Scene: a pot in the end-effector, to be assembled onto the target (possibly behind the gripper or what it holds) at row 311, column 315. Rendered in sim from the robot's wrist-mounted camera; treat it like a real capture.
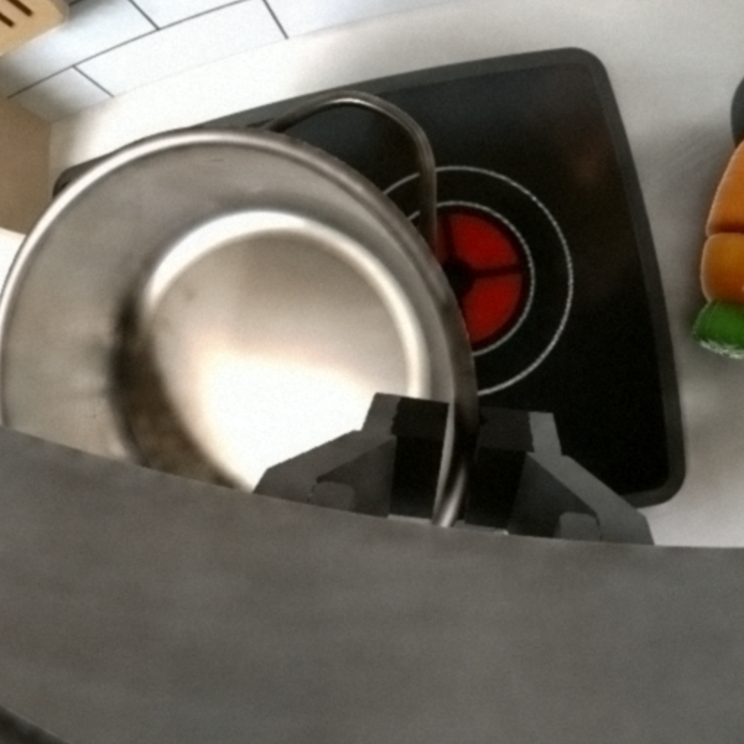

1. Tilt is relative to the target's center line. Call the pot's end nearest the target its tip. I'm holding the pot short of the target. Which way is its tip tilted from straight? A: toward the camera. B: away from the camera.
B
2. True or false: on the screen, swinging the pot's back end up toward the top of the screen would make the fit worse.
False
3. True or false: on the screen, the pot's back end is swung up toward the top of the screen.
False
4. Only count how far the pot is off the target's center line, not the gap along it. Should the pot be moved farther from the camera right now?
Yes
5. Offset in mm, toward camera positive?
4.6 mm
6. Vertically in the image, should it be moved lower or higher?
Higher
